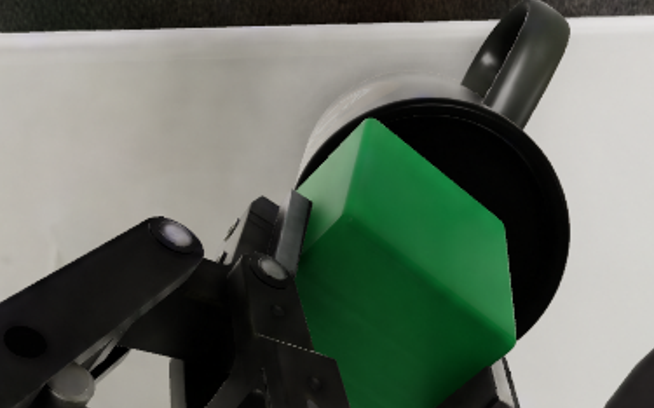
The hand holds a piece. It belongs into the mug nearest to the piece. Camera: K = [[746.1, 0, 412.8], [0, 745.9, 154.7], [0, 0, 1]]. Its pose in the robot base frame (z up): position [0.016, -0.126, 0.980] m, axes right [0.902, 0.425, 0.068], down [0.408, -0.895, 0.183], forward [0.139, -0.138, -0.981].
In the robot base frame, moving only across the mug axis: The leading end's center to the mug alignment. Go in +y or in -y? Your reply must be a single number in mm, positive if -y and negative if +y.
2.1
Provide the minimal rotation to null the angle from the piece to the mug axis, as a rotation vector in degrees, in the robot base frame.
[-19, -1, 0]
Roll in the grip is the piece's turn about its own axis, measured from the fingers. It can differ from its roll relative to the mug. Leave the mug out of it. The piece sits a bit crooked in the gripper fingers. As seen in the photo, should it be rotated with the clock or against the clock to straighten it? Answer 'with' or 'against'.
against
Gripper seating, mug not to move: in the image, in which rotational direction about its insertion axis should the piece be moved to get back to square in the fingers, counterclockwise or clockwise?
Counterclockwise
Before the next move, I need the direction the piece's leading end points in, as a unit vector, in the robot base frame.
[-0.02, 0.32, -0.95]
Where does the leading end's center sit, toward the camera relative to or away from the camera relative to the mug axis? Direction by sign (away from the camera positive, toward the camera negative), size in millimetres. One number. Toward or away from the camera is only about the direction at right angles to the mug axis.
-12.1
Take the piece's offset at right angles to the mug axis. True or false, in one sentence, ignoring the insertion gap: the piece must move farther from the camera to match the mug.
True, it must move farther from the camera.
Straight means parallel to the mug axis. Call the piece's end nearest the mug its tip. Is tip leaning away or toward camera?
toward
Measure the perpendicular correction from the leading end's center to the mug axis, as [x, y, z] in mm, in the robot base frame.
[17.5, -2.1, 0.0]
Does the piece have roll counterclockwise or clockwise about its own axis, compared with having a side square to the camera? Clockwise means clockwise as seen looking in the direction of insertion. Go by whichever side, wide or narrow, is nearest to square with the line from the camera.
Clockwise
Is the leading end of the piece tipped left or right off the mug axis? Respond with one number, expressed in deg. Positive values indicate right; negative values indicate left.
10
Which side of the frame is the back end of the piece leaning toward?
Left
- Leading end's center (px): (381, 225)
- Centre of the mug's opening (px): (430, 243)
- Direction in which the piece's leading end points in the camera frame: [0.05, -0.47, 0.88]
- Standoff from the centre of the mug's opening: 12.3 mm
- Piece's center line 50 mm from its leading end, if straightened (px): (387, 289)
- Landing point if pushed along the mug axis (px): (380, 213)
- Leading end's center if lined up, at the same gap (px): (434, 256)
